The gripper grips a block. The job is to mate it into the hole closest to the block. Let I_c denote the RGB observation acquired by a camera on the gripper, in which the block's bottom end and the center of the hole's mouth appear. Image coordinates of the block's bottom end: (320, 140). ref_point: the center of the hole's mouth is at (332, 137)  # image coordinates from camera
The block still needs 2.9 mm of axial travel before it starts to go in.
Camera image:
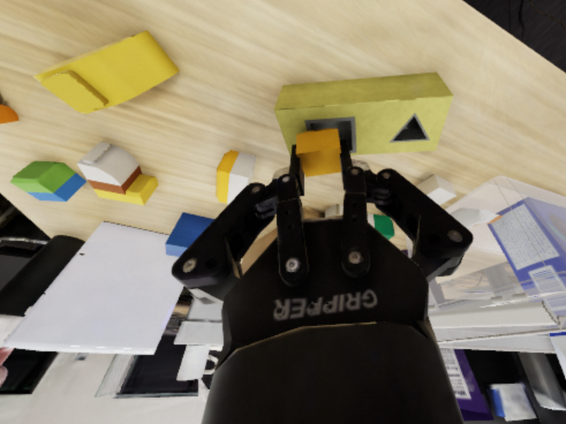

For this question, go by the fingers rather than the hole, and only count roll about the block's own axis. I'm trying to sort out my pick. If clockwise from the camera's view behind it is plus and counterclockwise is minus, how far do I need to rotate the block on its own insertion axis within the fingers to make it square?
4°

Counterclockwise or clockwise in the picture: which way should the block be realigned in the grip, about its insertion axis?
clockwise

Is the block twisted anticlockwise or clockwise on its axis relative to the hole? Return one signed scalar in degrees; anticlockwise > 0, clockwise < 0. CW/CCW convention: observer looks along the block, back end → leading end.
1

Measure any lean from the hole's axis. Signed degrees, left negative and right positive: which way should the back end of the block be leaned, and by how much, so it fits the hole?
-7°

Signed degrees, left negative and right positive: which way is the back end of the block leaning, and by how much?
+7°

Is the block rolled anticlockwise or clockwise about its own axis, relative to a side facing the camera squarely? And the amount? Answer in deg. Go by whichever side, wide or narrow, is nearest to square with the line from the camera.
anticlockwise, 7°
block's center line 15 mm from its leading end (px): (321, 154)
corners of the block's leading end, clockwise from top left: (300, 131), (334, 126), (337, 148), (307, 152)
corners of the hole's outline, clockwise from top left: (309, 123), (350, 120), (352, 150), (316, 152)
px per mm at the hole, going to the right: 1.2
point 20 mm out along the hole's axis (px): (331, 154)
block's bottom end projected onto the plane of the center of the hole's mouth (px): (320, 138)
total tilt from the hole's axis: 9°
